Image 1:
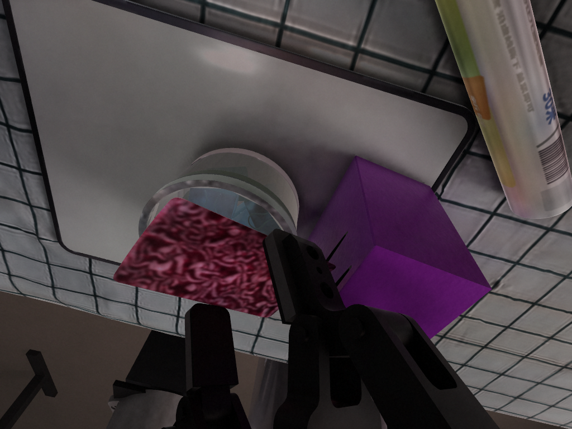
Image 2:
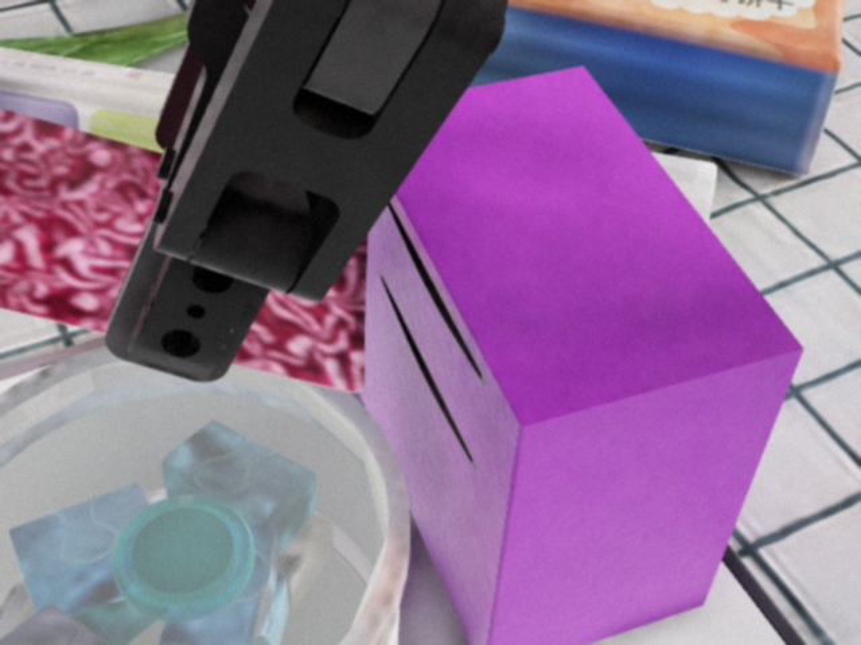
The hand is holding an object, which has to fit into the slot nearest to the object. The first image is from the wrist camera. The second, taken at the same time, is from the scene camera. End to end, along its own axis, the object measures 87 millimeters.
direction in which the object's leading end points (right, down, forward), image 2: [0.94, 0.23, 0.25]
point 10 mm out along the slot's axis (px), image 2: (382, 292)
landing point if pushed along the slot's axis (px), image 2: (428, 283)
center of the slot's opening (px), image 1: (323, 301)
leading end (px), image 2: (366, 298)
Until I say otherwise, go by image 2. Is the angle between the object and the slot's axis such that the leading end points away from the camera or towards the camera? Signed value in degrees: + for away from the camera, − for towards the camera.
0
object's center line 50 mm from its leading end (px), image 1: (221, 266)
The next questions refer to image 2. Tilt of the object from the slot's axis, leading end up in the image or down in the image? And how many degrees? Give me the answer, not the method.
down, 27°
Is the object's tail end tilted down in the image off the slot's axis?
no
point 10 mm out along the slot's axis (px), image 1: (306, 295)
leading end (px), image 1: (300, 293)
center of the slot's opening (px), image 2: (428, 282)
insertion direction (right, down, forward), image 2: [0.93, -0.23, 0.27]
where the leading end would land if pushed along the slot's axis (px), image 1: (323, 301)
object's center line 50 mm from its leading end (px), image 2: (124, 238)
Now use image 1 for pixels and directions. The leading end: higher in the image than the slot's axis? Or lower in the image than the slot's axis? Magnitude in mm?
0 mm
